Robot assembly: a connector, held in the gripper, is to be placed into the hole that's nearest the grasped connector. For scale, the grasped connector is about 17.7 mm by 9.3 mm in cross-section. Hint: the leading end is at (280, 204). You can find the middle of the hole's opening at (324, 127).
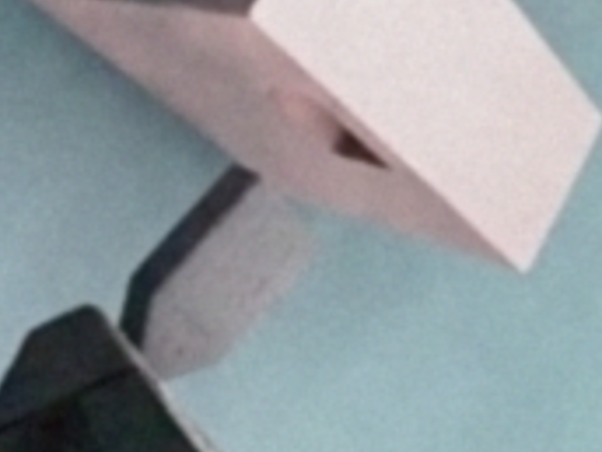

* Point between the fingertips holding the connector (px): (103, 354)
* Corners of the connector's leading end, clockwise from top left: (231, 158), (261, 171), (329, 249), (297, 233)
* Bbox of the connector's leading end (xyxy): [231, 158, 329, 249]
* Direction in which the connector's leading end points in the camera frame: [0.66, -0.74, 0.14]
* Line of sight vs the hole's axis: 76 degrees
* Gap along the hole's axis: 14 mm
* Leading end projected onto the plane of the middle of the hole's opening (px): (326, 122)
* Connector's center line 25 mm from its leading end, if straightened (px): (197, 353)
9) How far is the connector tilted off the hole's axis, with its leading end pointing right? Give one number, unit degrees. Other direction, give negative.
13
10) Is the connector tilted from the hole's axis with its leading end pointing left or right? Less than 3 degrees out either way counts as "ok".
Right
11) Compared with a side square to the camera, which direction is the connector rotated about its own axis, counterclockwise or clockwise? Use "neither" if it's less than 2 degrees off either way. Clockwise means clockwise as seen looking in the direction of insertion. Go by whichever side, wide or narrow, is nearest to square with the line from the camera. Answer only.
Clockwise
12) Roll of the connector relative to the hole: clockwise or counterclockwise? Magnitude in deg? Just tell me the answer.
Counterclockwise, 7 degrees
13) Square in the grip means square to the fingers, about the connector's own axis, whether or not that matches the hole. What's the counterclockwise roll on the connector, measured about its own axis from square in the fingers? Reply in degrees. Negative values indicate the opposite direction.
11
